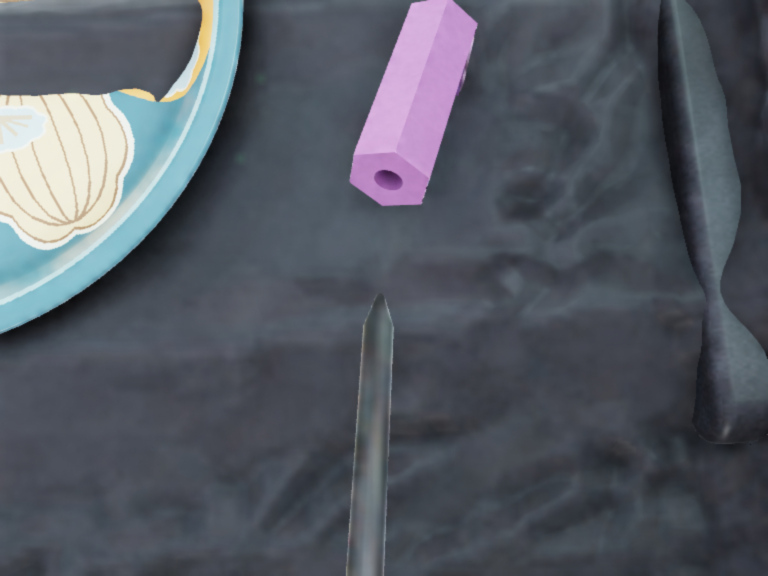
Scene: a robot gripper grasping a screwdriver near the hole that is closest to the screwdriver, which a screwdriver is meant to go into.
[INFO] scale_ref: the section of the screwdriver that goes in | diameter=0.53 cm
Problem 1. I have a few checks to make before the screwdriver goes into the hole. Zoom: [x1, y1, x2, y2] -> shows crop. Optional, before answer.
[190, 70, 570, 450]
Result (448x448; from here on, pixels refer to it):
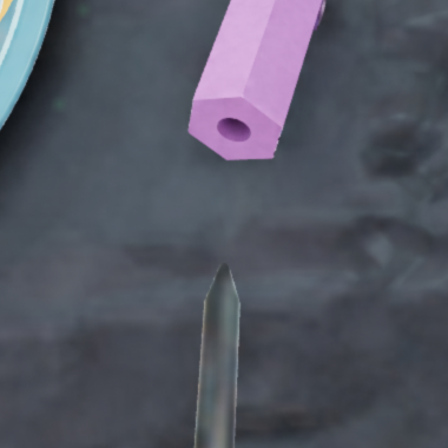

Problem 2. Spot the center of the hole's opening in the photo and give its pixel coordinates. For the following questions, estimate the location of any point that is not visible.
(233,130)

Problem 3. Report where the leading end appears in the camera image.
(224,265)

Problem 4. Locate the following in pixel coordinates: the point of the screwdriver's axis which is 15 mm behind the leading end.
(219,349)

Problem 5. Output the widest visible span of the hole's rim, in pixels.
35 px

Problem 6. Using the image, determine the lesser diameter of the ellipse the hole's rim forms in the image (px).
22 px

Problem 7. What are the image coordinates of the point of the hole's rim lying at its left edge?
(216,124)

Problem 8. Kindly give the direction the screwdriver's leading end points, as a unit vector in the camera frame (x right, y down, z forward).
[0.04, -0.80, 0.61]

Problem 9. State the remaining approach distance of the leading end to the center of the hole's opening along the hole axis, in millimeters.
28.9 mm

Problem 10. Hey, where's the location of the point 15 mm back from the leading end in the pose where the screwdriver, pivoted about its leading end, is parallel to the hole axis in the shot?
(196,351)

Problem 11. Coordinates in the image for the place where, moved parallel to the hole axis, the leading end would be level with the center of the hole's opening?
(269,125)

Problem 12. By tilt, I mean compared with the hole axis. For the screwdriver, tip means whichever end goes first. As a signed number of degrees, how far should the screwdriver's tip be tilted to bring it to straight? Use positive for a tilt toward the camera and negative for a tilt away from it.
+8.6°

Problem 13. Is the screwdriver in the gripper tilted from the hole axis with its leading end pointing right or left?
Left

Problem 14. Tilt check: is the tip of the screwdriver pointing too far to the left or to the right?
left

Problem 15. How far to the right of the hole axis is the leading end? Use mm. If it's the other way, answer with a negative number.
+5.5

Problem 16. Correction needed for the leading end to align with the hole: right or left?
Left

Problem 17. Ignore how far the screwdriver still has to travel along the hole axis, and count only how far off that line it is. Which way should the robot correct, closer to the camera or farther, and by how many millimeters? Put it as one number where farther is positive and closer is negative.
+4.3 mm

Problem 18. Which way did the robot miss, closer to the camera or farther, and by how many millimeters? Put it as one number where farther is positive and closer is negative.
-4.3 mm
